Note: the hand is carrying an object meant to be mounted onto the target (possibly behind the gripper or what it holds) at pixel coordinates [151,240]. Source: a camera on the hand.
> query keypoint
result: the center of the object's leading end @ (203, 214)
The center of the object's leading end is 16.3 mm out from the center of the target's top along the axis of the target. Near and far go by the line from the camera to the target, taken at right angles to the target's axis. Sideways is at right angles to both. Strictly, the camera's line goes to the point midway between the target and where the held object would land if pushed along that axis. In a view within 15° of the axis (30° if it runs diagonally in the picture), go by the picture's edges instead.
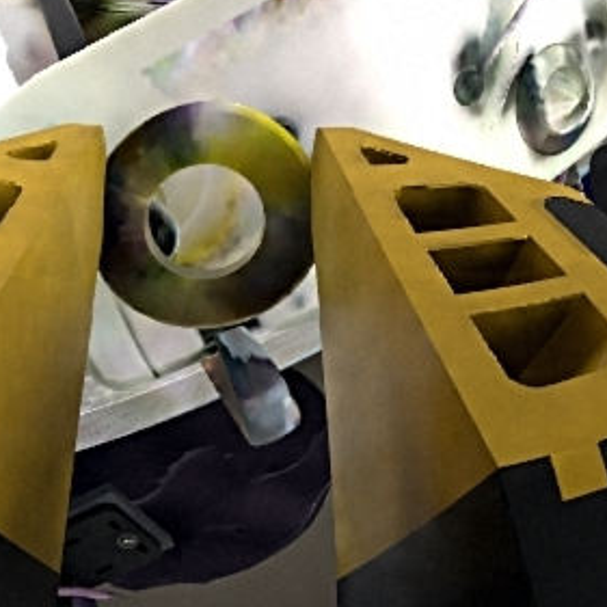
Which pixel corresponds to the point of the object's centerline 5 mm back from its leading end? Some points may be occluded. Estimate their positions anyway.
(202, 221)
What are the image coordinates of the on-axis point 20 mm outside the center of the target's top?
(175, 279)
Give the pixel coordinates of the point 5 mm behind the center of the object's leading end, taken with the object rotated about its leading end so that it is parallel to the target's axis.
(211, 223)
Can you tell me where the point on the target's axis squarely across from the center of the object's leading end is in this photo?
(170, 271)
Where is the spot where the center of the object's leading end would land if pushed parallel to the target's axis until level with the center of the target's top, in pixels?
(180, 190)
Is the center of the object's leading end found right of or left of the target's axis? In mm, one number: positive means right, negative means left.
+9.6
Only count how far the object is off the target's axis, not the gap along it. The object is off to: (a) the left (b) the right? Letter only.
b
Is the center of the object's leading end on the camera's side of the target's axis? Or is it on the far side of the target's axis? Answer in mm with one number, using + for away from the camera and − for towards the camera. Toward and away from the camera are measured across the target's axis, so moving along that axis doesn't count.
-4.9
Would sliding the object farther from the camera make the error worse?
No
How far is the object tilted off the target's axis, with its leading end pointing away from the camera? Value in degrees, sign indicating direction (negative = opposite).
+11.5
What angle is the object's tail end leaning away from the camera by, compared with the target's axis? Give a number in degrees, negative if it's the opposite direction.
-11.5
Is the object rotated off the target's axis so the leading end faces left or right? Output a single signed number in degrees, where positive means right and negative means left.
+11.2
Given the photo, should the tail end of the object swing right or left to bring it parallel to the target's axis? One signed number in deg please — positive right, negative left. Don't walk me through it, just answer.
+11.2
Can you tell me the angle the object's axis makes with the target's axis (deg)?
16.0°
